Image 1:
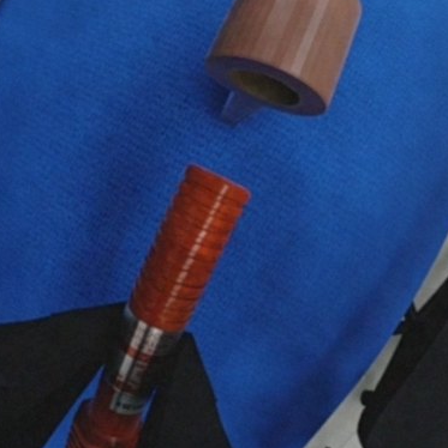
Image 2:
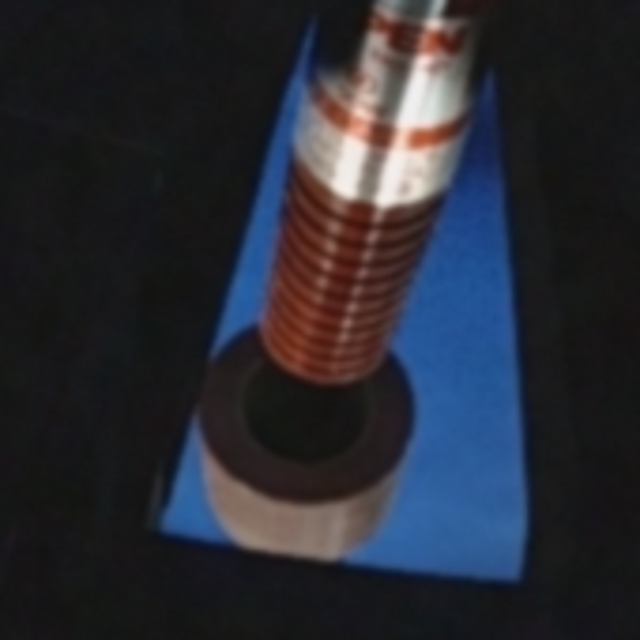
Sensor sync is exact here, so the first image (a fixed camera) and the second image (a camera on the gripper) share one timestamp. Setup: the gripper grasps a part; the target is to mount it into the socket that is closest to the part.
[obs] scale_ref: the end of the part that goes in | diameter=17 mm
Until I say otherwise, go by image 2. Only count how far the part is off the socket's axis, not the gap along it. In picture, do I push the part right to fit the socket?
No
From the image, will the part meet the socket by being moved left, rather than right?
Yes
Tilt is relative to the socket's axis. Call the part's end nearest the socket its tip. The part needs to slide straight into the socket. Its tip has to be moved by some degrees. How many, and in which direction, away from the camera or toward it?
2 degrees, away from the camera.
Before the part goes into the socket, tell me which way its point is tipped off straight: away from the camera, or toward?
Toward
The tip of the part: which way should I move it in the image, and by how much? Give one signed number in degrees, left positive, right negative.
-5°
